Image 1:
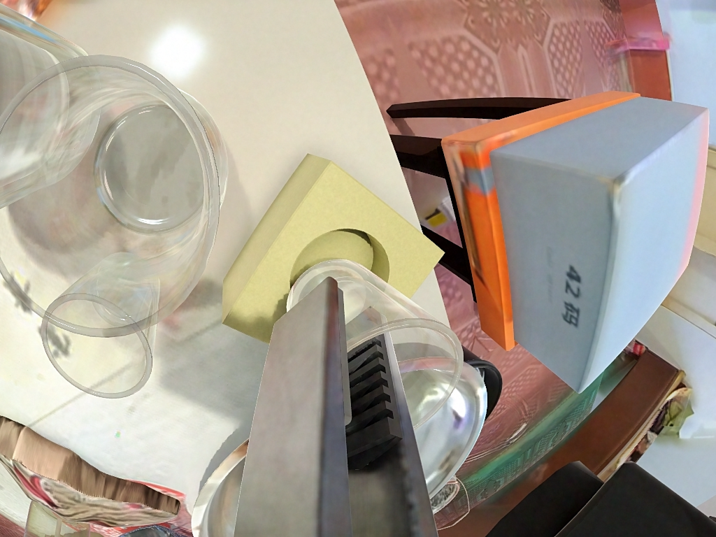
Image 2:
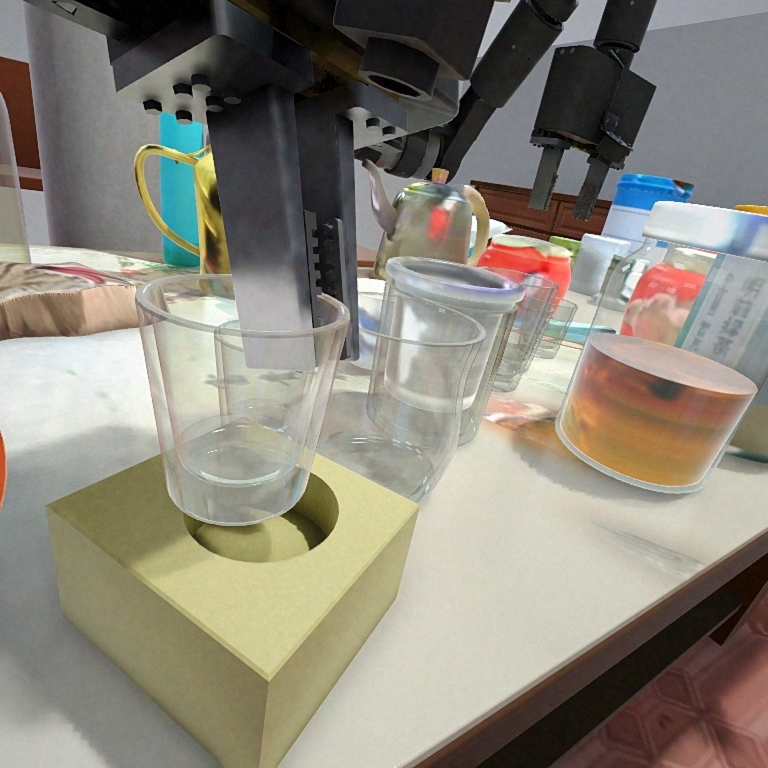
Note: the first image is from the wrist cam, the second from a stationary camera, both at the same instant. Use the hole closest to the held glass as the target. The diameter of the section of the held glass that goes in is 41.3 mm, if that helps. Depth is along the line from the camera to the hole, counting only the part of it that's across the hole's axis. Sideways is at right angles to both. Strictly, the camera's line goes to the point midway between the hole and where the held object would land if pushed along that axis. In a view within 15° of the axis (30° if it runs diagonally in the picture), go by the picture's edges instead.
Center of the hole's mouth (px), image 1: (341, 279)
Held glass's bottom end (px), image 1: (332, 301)
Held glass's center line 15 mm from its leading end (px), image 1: (344, 321)
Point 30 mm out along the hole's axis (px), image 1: (370, 317)
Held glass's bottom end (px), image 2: (239, 482)
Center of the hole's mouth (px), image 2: (264, 504)
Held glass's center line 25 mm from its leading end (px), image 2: (244, 405)
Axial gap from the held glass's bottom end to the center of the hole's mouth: 3.5 mm
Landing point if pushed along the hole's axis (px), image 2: (239, 492)
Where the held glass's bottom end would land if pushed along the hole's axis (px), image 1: (330, 297)
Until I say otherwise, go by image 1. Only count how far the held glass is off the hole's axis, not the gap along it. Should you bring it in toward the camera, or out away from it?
In toward the camera
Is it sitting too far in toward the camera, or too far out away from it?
Too far out away from it
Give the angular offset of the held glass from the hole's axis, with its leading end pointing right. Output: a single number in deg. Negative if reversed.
0
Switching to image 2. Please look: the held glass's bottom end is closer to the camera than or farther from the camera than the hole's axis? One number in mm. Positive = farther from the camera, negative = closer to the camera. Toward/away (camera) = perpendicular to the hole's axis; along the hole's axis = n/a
5.5
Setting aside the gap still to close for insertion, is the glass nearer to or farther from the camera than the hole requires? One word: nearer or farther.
farther
